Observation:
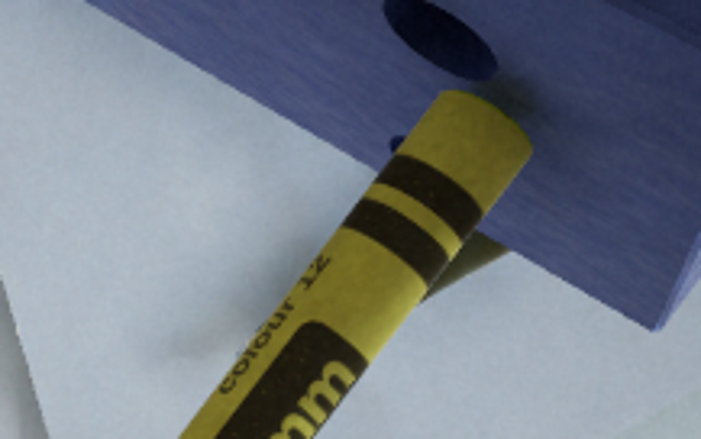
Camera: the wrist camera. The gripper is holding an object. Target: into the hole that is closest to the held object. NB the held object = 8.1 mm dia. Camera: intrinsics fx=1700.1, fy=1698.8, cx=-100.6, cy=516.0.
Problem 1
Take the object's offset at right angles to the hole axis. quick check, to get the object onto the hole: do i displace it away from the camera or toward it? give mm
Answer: toward the camera, 2.2 mm

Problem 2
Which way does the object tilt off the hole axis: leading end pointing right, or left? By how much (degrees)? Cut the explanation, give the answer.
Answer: right, 1 degree

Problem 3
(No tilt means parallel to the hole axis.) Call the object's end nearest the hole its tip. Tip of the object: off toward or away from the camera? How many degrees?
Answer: Toward, 2°

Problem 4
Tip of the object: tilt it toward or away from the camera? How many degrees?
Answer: Away, 2°
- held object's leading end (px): (488, 120)
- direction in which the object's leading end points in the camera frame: [0.60, -0.80, -0.07]
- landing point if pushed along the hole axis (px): (506, 96)
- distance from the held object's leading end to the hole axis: 6.8 mm
